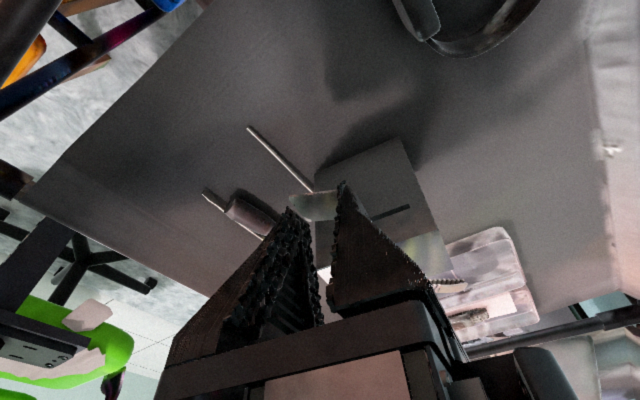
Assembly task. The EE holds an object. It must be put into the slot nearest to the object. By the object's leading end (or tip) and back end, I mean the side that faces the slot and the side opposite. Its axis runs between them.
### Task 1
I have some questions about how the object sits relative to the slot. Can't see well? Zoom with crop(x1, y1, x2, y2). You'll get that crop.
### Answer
crop(260, 170, 440, 350)
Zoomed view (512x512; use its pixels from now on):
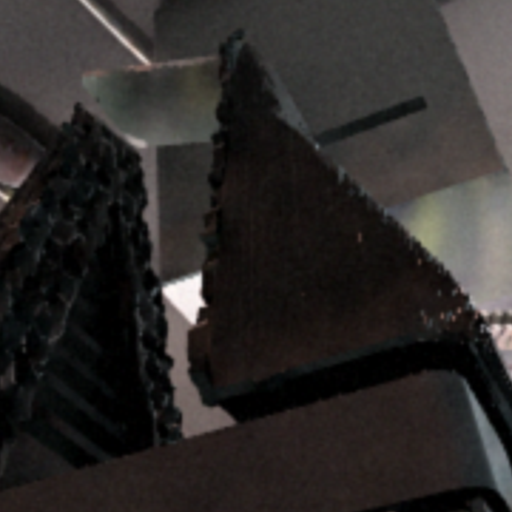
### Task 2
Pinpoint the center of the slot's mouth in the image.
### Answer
(344, 131)
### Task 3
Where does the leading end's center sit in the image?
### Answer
(204, 140)
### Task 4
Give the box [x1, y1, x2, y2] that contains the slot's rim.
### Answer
[264, 94, 429, 167]
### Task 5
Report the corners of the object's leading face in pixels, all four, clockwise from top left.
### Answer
(136, 142), (282, 130), (280, 137), (133, 149)
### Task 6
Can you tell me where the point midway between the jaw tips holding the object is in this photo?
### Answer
(180, 100)
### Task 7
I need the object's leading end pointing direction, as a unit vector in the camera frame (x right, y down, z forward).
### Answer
[0.47, 0.64, 0.61]
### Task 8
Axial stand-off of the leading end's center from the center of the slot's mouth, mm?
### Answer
19.1 mm
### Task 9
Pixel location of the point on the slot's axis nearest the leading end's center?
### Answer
(305, 64)
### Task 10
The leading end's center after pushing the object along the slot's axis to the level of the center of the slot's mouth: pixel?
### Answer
(250, 201)
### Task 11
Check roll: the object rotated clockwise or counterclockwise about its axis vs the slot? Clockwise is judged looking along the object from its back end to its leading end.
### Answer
Clockwise
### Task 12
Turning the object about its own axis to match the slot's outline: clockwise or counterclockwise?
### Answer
Counterclockwise
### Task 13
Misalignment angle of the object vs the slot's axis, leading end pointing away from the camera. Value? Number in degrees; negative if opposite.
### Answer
1
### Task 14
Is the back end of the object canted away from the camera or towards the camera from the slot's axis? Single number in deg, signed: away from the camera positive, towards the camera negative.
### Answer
-1
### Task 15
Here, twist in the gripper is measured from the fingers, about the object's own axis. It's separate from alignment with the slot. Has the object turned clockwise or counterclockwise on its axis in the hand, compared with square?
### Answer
Clockwise
